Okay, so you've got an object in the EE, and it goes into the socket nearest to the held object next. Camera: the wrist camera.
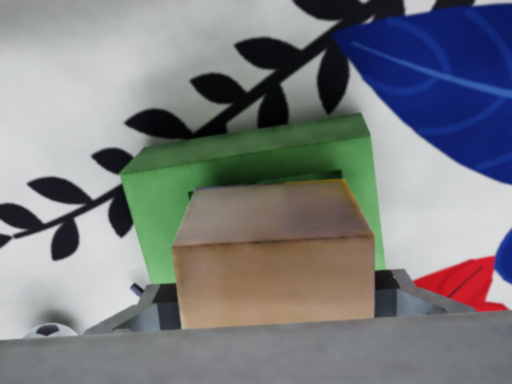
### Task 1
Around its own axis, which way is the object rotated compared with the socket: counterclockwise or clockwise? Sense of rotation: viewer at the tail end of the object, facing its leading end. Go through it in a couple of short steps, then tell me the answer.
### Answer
Across its leading end, its midline runs from (202, 255) to (346, 247)
Matched to the socket, that would run from (203, 263) to (345, 240)
So it's rolled about 7° clockwise
Final answer: Clockwise
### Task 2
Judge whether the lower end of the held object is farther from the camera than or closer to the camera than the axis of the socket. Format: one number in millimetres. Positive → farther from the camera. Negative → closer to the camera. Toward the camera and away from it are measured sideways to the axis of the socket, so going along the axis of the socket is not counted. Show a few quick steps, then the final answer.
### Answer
Leading end at (274, 251), socket at (276, 250)
Gap along the axis ≈ 6.5 mm
Pushed straight in, it lands at (274, 244)
Its miss has a component of 5.6 px closer to the camera
Scale that way ≈ 2.12 px/mm
Offset = 5.6 / 2.12 = 2.6 mm
Final answer: -2.6
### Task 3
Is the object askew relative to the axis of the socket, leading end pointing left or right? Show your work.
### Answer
Leading end at (274, 251)
50 mm back along its center line: (277, 317)
If it were straight, that would be at (265, 325)
The difference has a component of 10.5 px right
At about 3.14 px/mm, that's 10.5 / 3.14 = 3.3 mm
Its tail end leans asin(3.3 / 50) = 4° that way, so its leading end points left
Final answer: Left
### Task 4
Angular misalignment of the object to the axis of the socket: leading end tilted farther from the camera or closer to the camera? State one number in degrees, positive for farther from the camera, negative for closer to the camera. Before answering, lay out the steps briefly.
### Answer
If it were straight, the object would be seen about 28° from end-on
It's seen about 24° from end-on
Its tail end leans 28 - 24 = 4° closer to the camera, so its leading end points farther from the camera
Final answer: 4
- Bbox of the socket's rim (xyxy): [187, 169, 360, 321]
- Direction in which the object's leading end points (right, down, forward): [0.01, -0.31, 0.95]
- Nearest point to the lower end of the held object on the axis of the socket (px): (275, 257)
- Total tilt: 5°
